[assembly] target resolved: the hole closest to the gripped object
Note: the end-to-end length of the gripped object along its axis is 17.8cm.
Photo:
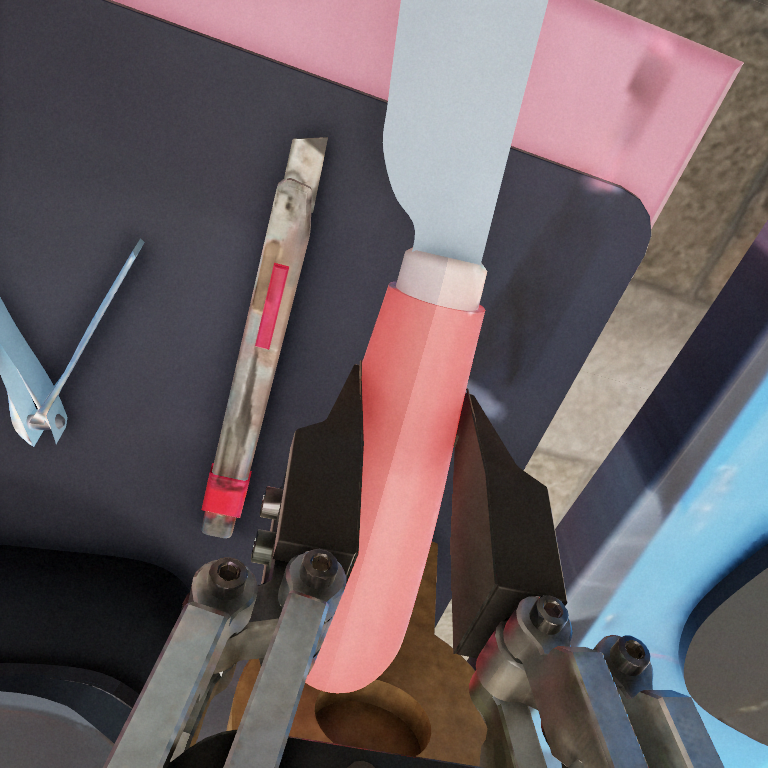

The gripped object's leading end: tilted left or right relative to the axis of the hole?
Right

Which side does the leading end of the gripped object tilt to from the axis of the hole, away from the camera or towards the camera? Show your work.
If it were straight, the gripped object would be seen about 38° from end-on
It's seen about 47° from end-on
Its tail end leans 47 - 38 = 9° away from the camera, so its leading end points towards the camera
So: Towards

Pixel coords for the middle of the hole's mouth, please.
(373, 718)

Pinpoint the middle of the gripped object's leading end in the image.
(328, 675)

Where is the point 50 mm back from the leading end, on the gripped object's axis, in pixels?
(371, 514)

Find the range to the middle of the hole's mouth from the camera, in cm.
22.3 cm

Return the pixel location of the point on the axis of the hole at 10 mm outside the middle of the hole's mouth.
(382, 694)

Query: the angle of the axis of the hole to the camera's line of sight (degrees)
37°

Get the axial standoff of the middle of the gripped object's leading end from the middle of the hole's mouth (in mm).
10.6 mm

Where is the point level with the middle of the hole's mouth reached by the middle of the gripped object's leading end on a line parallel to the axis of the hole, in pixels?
(320, 700)

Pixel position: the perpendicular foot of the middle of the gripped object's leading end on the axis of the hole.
(382, 693)
